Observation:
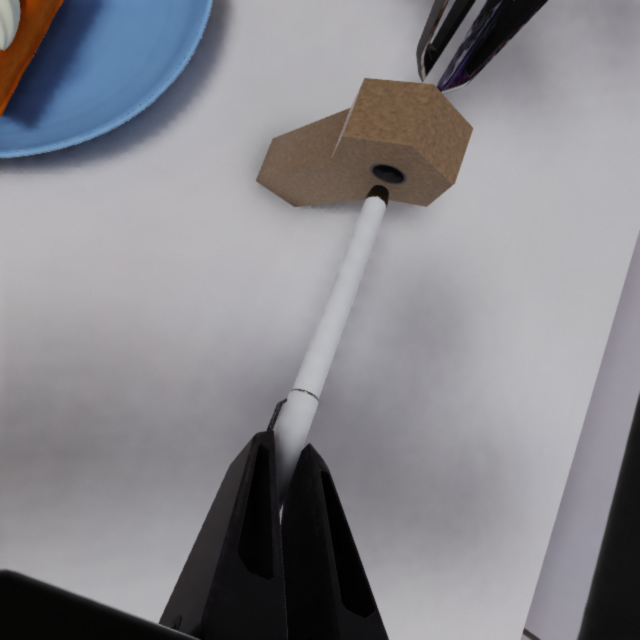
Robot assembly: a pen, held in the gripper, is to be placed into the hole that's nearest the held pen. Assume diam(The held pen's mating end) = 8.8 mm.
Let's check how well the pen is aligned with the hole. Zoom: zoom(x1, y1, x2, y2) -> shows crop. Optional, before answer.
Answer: zoom(330, 140, 460, 270)
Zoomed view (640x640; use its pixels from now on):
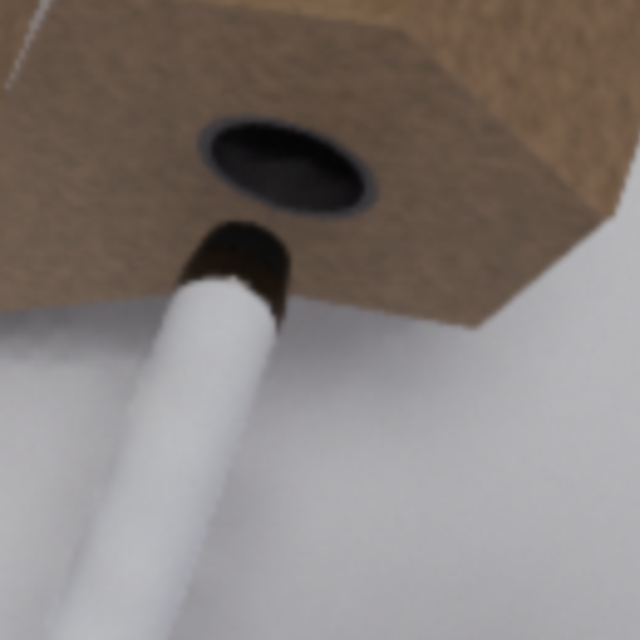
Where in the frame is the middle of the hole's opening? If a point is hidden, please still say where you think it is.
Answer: x=287, y=168
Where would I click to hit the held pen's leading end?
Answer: x=252, y=238
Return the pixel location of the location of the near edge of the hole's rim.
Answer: x=300, y=132
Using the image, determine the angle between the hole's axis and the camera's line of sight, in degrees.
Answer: 63°
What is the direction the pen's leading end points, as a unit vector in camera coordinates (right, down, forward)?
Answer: [0.31, -0.82, 0.48]
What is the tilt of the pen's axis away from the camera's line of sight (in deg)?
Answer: 46°
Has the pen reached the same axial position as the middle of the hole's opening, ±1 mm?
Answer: No
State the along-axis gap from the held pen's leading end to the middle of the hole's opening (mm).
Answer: 5.0 mm
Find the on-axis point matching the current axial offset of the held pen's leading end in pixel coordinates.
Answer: x=267, y=225
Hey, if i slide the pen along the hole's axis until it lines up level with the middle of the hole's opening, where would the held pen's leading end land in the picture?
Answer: x=272, y=183
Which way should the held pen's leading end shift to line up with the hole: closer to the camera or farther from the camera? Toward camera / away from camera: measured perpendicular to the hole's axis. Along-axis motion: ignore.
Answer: Closer
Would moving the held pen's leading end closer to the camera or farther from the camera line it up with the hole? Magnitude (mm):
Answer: Closer, 3.1 mm
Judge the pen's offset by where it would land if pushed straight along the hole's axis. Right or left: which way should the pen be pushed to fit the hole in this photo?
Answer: It should be pushed to the right.
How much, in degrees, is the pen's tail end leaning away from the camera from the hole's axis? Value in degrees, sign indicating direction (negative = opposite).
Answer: -19
